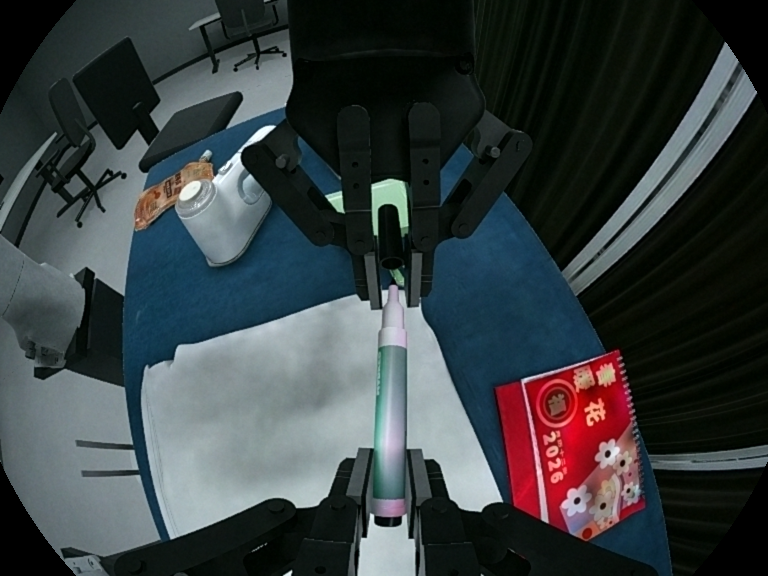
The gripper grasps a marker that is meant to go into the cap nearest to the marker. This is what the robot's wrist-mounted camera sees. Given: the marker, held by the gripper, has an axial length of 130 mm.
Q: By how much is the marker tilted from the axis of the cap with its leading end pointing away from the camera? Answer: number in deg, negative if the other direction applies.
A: 7
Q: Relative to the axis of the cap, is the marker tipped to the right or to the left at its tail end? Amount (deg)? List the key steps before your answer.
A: Leading end at (393, 278)
50 mm back along its center line: (392, 361)
If it were straight, that would be at (399, 364)
The difference has a component of 7.0 px to the left
At about 1.98 px/mm, that's 7.0 / 1.98 = 3.5 mm
Its tail end leans asin(3.5 / 50) = 4° that way, so its leading end points to the right
=> Left, 4°
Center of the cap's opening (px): (391, 263)
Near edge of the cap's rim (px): (391, 258)
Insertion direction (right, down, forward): [-0.05, -0.89, 0.45]
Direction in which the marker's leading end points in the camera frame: [0.03, -0.84, 0.55]
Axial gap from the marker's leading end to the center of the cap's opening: 10.5 mm
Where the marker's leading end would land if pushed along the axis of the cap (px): (392, 263)
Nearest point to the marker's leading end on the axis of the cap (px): (392, 279)
